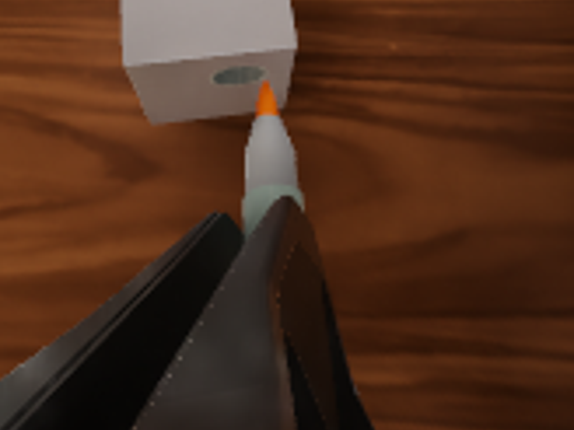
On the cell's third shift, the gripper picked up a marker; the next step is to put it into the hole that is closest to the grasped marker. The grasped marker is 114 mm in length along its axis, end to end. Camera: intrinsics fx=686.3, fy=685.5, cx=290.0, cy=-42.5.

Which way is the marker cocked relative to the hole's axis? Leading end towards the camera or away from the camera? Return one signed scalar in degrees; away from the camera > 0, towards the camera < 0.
+12
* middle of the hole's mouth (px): (238, 76)
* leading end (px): (265, 80)
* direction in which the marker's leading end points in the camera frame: [-0.07, -0.77, 0.64]
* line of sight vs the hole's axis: 72 degrees
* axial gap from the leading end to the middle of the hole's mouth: 3.0 mm
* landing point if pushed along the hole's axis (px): (263, 67)
